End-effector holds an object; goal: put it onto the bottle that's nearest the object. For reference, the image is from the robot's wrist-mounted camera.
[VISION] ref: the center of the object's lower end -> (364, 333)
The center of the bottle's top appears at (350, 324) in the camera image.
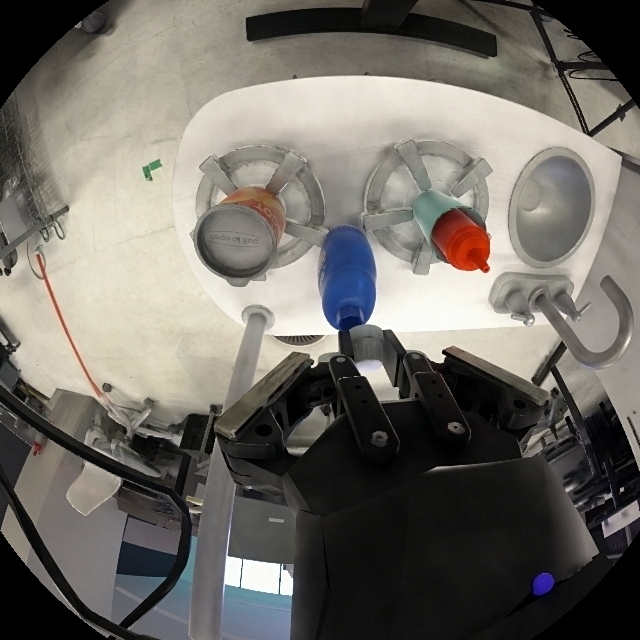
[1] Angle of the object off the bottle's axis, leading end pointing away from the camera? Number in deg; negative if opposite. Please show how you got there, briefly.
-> Leading end at (364, 333)
20 mm back along its center line: (367, 361)
If it were straight, that would be at (367, 356)
The difference has a component of 5.2 px away from the camera
At about 1.03 px/mm, that's 5.2 / 1.03 = 5.0 mm
Its back end leans asin(5.0 / 20) = 14° that way, so its leading end points toward the camera
Final answer: -14

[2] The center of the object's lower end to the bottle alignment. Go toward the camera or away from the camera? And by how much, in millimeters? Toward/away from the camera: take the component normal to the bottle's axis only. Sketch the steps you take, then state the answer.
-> Leading end at (364, 333), bottle at (350, 324)
Gap along the axis ≈ 13.9 mm
Pushed straight on, it lands at (362, 320)
Its miss has a component of 3.4 px toward the camera
Scale that way ≈ 1.05 px/mm
Offset = 3.4 / 1.05 = 3.2 mm
Final answer: away, 3.2 mm

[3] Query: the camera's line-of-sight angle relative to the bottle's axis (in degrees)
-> 43 degrees

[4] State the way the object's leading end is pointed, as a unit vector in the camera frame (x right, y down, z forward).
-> [-0.01, -0.83, 0.56]

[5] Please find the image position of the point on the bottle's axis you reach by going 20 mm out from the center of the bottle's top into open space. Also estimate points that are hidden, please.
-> (352, 345)
